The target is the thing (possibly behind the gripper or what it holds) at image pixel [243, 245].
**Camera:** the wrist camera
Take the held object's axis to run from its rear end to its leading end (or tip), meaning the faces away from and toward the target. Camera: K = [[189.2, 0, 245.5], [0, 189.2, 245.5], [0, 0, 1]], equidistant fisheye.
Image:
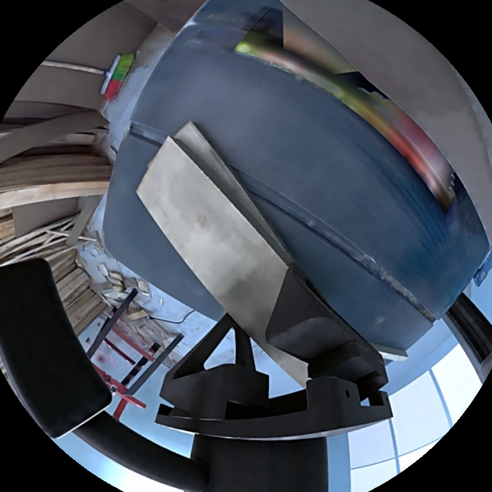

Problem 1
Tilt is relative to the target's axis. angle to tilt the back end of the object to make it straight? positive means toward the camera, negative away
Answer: -6.6°
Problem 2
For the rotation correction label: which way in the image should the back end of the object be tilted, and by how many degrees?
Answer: Right, 15.9°
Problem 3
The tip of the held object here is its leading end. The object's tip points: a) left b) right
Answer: b
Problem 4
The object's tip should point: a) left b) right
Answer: a
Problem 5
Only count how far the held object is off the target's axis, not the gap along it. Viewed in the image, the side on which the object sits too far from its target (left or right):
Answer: Right
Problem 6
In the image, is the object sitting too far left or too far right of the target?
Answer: Right
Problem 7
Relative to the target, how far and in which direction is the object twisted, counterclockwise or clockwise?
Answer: It's twisted 11.6° counterclockwise.
